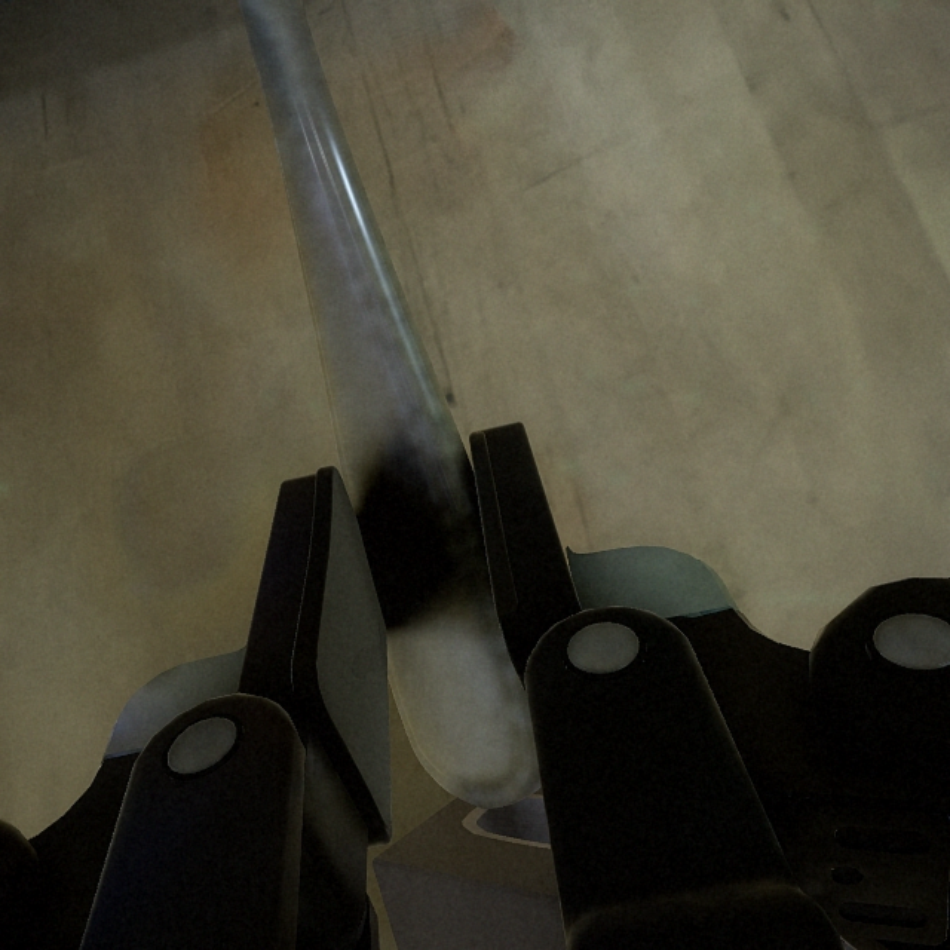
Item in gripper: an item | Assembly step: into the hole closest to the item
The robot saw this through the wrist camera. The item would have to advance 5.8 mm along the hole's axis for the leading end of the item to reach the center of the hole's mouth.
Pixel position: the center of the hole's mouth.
(566, 821)

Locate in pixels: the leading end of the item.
(496, 801)

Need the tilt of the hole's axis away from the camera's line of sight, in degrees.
65.2

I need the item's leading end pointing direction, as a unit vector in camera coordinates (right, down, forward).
[0.28, 0.96, 0.03]

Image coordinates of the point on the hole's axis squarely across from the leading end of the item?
(553, 777)

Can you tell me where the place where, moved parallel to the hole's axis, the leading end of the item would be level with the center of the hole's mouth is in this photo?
(510, 847)

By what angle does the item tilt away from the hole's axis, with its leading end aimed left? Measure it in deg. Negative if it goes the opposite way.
+0.2

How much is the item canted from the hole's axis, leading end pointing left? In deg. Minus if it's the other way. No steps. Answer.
+0.2

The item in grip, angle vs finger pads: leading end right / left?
right

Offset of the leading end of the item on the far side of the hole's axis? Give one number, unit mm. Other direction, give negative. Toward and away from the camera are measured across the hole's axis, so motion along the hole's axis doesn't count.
-1.9

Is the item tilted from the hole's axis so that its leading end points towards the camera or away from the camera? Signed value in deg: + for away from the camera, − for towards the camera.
-0.5
